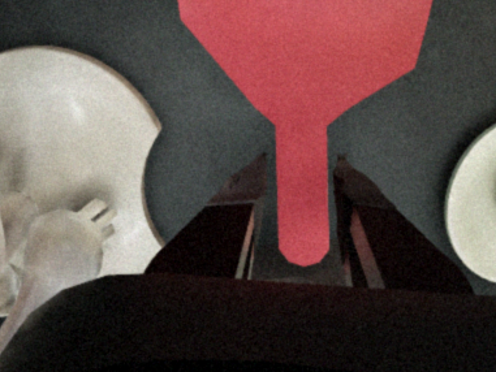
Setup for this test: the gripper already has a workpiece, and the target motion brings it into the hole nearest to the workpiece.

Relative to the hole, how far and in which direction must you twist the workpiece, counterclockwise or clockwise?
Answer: Twist it 9.1° counterclockwise.
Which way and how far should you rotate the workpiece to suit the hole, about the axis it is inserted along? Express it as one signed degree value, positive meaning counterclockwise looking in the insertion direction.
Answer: +9.1°
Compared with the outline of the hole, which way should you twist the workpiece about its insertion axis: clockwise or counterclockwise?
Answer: Twist it counterclockwise.
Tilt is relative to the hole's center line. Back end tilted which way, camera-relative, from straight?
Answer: Toward the camera.
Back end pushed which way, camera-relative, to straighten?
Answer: Away from the camera.
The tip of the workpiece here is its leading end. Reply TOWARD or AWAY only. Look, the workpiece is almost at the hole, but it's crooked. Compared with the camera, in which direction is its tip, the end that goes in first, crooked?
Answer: AWAY
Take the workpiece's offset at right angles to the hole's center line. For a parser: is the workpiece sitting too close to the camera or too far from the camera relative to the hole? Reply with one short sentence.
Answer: It is too far from the camera.
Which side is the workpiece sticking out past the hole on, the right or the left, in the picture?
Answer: right
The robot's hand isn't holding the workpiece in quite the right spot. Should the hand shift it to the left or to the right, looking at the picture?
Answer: It should shift it to the left.
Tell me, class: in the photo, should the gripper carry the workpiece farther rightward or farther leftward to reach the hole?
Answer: It should carry it farther leftward.
